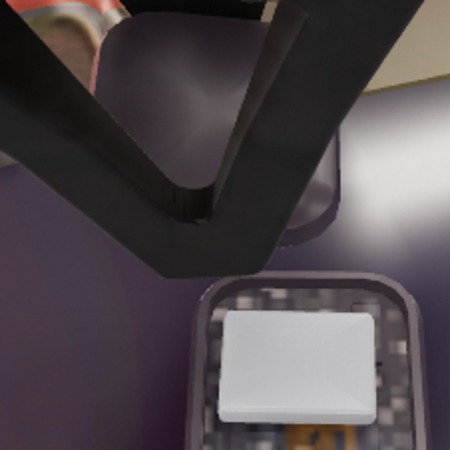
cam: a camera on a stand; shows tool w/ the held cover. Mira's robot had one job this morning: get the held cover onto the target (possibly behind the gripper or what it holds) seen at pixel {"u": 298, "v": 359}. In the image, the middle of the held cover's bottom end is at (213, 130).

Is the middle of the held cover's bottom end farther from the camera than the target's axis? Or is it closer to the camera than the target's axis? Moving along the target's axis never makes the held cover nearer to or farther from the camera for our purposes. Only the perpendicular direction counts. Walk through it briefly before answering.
Leading end at (213, 130), target at (298, 359)
Gap along the axis ≈ 33.6 mm
Pushed straight on, it lands at (221, 278)
Its miss has a component of 82.2 px farther from the camera
Scale that way ≈ 5.03 px/mm
Offset = 82.2 / 5.03 = 16.3 mm
Answer: farther
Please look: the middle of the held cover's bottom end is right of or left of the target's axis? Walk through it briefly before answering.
Leading end at (213, 130), target at (298, 359)
Gap along the axis ≈ 33.6 mm
Pushed straight on, it lands at (221, 278)
Its miss has a component of 75.1 px left
Scale that way ≈ 6.3 px/mm
Offset = 75.1 / 6.3 = 11.9 mm
Answer: left
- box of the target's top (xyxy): [216, 306, 377, 416]
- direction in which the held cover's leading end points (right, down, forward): [-0.13, 0.59, 0.80]
